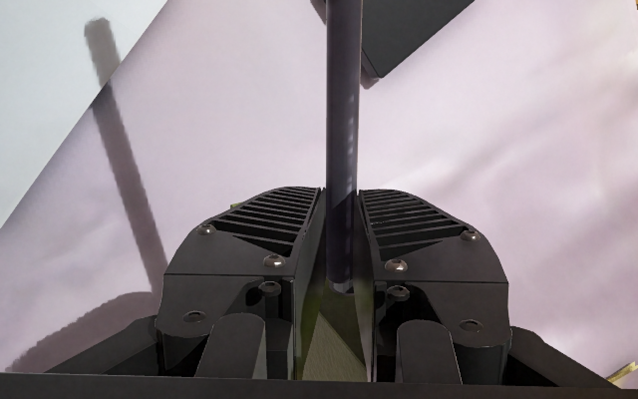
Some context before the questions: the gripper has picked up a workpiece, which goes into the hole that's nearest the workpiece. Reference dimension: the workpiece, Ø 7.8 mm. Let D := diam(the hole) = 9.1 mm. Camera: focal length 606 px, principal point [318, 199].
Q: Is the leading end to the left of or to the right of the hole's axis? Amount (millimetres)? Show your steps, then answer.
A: Leading end at [339, 277], hole at [348, 284]
Gap along the axis ≈ 5.0 mm
Pushed straight in, it lands at [339, 292]
Its miss has a component of 8.5 px left
Scale that way ≈ 3.54 px/mm
Offset = 8.5 / 3.54 = 2.4 mm
Answer: Left, 2.4 mm
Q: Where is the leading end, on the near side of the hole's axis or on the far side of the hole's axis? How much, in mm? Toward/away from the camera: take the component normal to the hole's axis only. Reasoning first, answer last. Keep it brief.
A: Leading end at [339, 277], hole at [348, 284]
Gap along the axis ≈ 5.0 mm
Pushed straight in, it lands at [339, 292]
Its miss has a component of 8.2 px to the near side
Scale that way ≈ 2.07 px/mm
Offset = 8.2 / 2.07 = 4.0 mm
Answer: Near side, 4.0 mm
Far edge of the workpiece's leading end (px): [340, 269]
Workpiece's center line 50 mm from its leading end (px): [342, 102]
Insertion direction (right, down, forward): [0.01, 0.89, 0.46]
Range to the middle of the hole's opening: 17.5 cm
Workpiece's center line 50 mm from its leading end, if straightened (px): [341, 103]
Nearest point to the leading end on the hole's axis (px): [348, 269]
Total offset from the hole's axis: 4.6 mm
